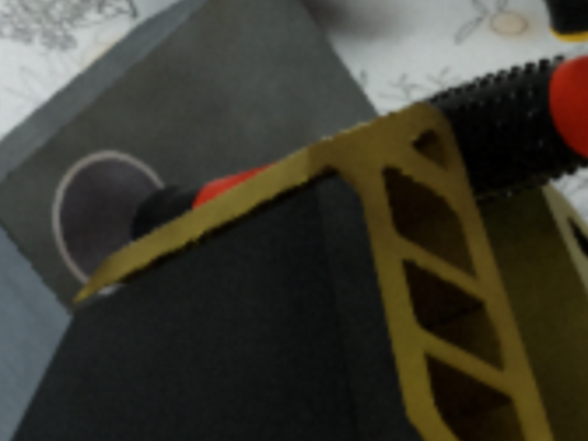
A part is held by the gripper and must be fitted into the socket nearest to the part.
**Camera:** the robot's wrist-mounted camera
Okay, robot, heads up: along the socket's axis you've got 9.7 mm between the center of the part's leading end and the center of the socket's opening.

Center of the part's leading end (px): [170, 237]
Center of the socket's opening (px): [117, 222]
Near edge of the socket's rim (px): [63, 243]
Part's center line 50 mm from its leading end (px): [356, 179]
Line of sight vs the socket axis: 37 degrees
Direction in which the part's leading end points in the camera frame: [-0.62, 0.32, 0.71]
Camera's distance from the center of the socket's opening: 21.4 cm
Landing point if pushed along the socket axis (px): [135, 251]

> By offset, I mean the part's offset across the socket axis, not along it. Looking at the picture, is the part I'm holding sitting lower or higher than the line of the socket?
lower

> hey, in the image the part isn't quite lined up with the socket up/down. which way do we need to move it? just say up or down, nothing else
up

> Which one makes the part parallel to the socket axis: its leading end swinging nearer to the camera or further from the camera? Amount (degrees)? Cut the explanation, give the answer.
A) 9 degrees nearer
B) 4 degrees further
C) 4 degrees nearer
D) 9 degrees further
A

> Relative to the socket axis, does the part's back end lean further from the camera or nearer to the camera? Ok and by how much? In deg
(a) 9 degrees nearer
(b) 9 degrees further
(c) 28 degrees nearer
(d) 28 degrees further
a

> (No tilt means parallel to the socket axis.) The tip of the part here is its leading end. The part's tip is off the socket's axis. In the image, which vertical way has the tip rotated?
Up

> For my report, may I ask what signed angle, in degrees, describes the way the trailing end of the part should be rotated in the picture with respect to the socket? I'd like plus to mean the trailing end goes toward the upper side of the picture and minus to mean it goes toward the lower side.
+2°

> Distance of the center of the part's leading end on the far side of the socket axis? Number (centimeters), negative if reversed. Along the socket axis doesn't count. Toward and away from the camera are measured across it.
0.13

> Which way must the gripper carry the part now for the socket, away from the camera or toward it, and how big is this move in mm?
Toward the camera, 1.3 mm.
